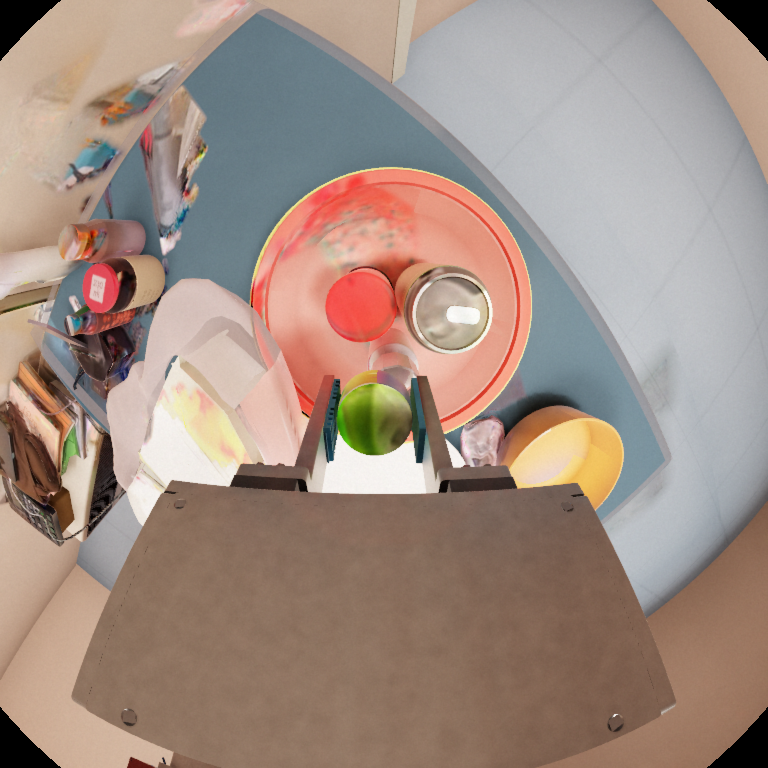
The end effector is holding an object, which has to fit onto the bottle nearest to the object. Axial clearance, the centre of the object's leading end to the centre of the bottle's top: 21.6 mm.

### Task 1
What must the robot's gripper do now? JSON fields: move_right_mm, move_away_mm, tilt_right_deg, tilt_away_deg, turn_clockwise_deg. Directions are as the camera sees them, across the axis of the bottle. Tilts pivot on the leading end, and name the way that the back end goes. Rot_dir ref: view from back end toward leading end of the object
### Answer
{"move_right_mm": 12.7, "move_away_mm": 0.8, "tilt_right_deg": -1, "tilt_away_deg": 11, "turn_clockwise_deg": 0}
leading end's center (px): (375, 404)
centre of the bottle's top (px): (395, 390)
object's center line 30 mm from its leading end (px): (374, 418)
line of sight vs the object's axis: 13°
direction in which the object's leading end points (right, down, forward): [-0.02, -0.17, 0.99]
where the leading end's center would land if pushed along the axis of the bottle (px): (375, 390)
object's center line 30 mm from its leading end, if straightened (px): (374, 429)
